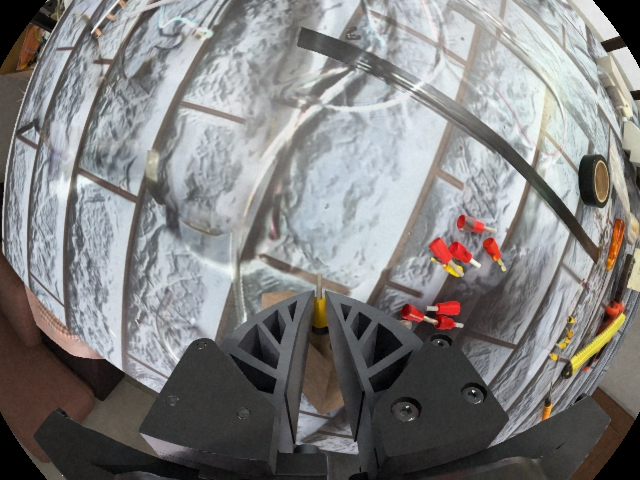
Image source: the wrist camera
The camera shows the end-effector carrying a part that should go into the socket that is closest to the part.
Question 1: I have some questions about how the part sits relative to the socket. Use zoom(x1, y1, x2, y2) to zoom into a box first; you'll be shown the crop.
zoom(280, 270, 380, 370)
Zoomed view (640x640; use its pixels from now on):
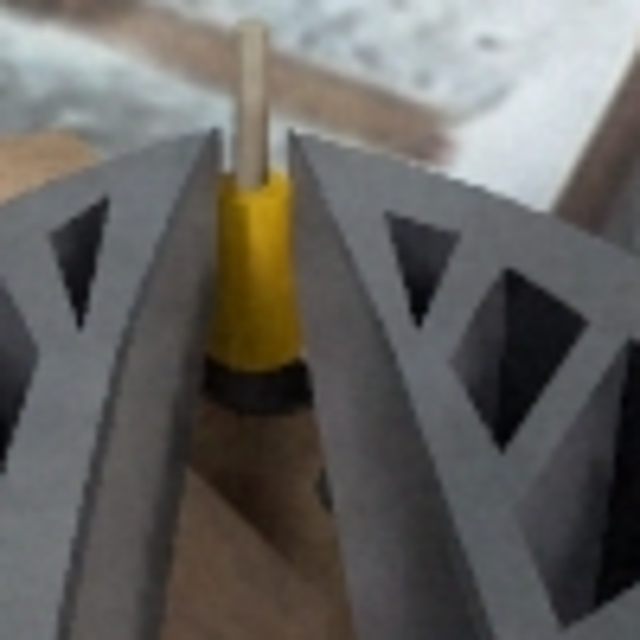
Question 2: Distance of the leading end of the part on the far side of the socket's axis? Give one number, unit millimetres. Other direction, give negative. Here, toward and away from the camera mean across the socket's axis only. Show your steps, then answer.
Leading end at (254, 343), socket at (257, 377)
Gap along the axis ≈ 2.9 mm
Pushed straight in, it lands at (250, 374)
Its miss has a component of 2.3 px further from the camera
Scale that way ≈ 6.53 px/mm
Offset = 2.3 / 6.53 = 0.4 mm
Final answer: 0.4
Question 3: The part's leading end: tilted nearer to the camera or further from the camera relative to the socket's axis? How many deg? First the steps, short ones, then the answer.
If it were straight, the part would be seen about 60° from end-on
It's seen about 55° from end-on
Its tail end leans 60 - 55 = 5° nearer to the camera, so its leading end points further from the camera
Final answer: further, 5 degrees
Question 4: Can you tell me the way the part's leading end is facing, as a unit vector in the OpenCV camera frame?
[0.02, 0.96, 0.27]
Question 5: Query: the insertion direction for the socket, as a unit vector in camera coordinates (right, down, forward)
[-0.12, 0.97, 0.20]
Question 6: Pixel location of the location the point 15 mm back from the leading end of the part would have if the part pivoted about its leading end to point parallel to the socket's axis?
(278, 172)
